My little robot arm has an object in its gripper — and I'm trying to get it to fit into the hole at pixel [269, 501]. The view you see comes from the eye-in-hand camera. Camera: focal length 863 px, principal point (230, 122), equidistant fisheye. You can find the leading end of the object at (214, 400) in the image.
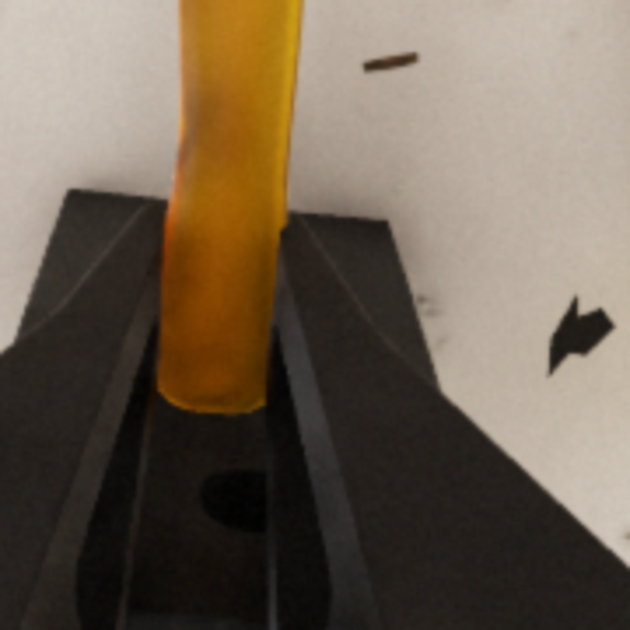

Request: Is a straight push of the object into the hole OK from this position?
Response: No. Swing the object's tail end 3 degrees right, pivoting on its leading end. Shift the object 10.4 mm right and 10.7 mm towards the camera. Then push it straight in.
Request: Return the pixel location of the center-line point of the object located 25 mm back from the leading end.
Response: (223, 259)
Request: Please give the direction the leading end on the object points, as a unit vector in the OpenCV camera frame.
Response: [-0.06, 0.92, 0.40]
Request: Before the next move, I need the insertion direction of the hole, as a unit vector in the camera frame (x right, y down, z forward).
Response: [-0.11, 0.91, 0.39]
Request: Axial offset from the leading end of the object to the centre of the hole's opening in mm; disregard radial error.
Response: 8.2 mm
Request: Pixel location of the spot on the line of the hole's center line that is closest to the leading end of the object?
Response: (278, 462)
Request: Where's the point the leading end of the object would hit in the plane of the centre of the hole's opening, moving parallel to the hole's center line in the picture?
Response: (208, 439)
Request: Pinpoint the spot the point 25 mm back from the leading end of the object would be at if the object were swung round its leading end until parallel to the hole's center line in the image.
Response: (233, 259)
